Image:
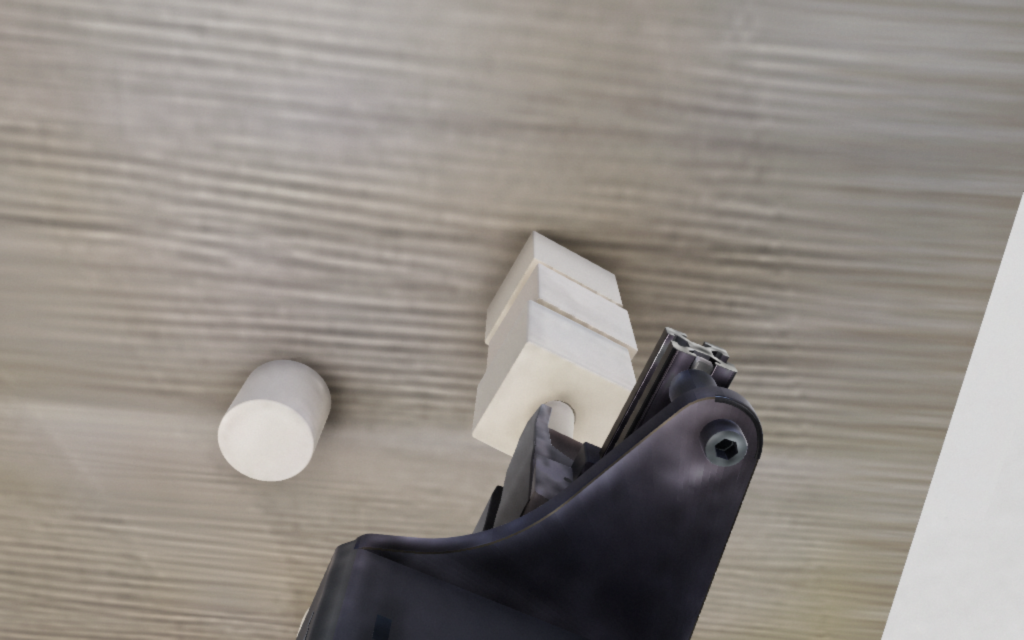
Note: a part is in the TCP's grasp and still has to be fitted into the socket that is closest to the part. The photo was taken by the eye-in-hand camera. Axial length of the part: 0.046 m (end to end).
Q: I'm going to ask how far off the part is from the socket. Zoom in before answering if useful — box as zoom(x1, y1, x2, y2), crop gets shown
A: zoom(510, 360, 610, 460)
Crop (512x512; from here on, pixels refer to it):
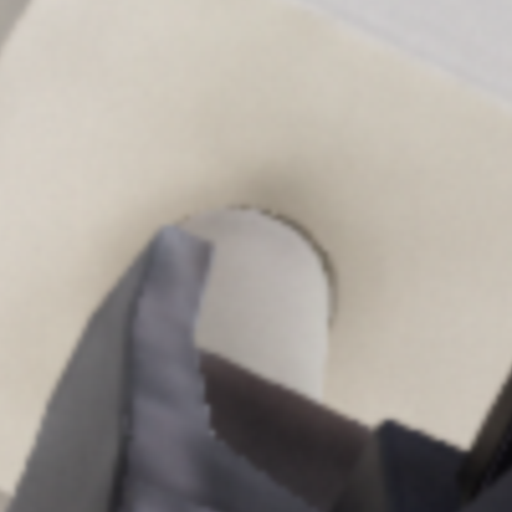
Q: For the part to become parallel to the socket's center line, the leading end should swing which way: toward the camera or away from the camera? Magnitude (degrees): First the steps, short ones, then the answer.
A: If it were straight, the part would be seen about 28° from end-on
It's seen about 22° from end-on
Its back end leans 28 - 22 = 6° toward the camera, so its leading end points away from the camera
Answer: toward, 6°
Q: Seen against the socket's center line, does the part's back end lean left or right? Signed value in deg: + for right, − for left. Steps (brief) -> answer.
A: Leading end at (234, 293)
10 mm back along its center line: (223, 380)
If it were straight, that would be at (241, 401)
The difference has a component of 16.5 px left
At about 22.97 px/mm, that's 16.5 / 22.97 = 0.7 mm
Its back end leans asin(0.7 / 10) = 4° that way, so its leading end points right
Answer: -4
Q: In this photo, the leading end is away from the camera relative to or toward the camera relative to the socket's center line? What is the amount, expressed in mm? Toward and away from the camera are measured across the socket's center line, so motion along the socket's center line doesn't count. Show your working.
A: Leading end at (234, 293), socket at (235, 298)
Gap along the axis ≈ 4.3 mm
Pushed straight in, it lands at (232, 250)
Its miss has a component of 48.7 px toward the camera
Scale that way ≈ 19.19 px/mm
Offset = 48.7 / 19.19 = 2.5 mm
Answer: toward, 2.5 mm
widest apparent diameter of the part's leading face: 190 px
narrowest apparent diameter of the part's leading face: 175 px
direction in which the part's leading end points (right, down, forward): [0.09, -0.28, 0.96]
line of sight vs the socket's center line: 28°
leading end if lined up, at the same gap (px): (237, 343)
